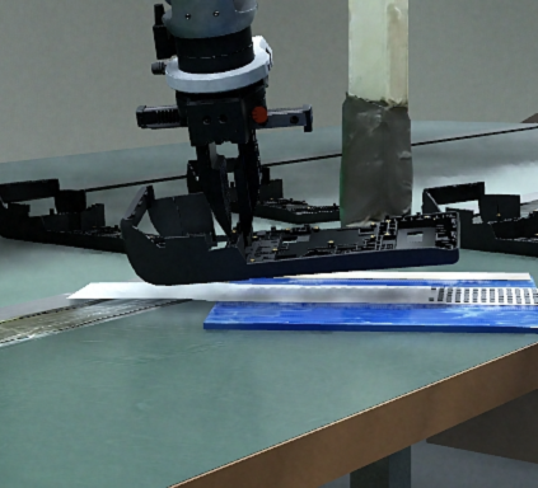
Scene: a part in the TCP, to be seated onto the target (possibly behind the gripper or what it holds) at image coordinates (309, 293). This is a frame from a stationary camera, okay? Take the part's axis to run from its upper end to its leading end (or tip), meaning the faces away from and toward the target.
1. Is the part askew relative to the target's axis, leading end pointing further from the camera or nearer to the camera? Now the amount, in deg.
further, 12 degrees

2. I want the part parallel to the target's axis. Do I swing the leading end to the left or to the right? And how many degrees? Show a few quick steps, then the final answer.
Leading end at (309, 255)
30 mm back along its center line: (304, 212)
If it were straight, that would be at (309, 210)
The difference has a component of 4.9 px to the left
At about 1.53 px/mm, that's 4.9 / 1.53 = 3.2 mm
Its upper end leans asin(3.2 / 30) = 6° that way, so its leading end points to the right
Answer: left, 6 degrees

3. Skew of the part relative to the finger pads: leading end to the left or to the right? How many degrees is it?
right, 1 degree
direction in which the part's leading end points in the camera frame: [0.13, 0.94, 0.32]
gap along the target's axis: 25.0 mm
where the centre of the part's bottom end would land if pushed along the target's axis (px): (309, 293)
